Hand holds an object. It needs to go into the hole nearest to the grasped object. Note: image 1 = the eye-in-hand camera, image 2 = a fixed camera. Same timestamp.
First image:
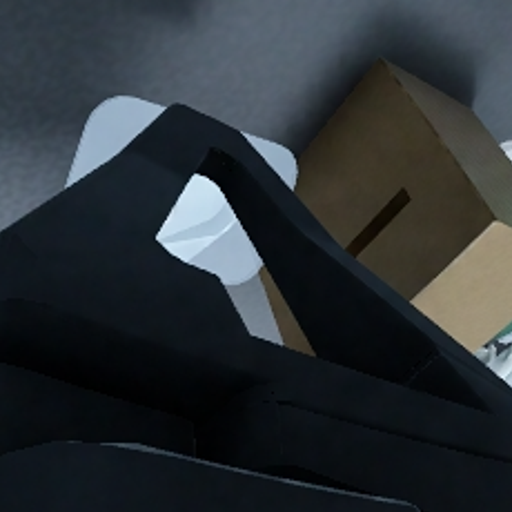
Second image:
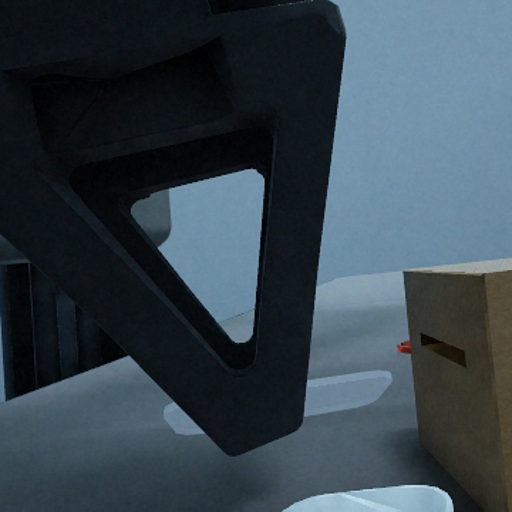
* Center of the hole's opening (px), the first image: (357, 245)
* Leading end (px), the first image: (278, 222)
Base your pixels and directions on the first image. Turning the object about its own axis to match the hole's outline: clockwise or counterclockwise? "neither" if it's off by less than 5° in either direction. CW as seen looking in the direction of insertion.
Clockwise
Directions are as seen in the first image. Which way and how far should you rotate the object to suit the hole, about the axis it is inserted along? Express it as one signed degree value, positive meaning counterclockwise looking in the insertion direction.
-26°
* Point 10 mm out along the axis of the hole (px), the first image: (324, 236)
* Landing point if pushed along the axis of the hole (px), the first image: (334, 238)
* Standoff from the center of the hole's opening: 16.9 mm
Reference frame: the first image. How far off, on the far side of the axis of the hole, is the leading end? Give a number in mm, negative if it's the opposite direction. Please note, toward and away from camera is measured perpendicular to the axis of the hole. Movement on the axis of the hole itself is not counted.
+7.8
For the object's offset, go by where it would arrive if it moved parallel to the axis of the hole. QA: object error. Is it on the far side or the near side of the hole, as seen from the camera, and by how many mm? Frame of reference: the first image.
Far side, 7.8 mm
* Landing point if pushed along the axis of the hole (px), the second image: (449, 376)
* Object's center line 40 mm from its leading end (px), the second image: (205, 416)
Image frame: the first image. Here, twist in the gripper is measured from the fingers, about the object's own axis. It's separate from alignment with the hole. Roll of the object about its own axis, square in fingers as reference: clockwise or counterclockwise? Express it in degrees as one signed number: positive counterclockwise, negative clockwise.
+27
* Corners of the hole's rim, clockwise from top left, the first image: (403, 186), (411, 199), (313, 299), (307, 286)
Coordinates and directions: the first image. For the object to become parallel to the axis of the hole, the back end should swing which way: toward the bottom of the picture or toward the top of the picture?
Up
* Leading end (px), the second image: (384, 387)
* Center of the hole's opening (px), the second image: (440, 348)
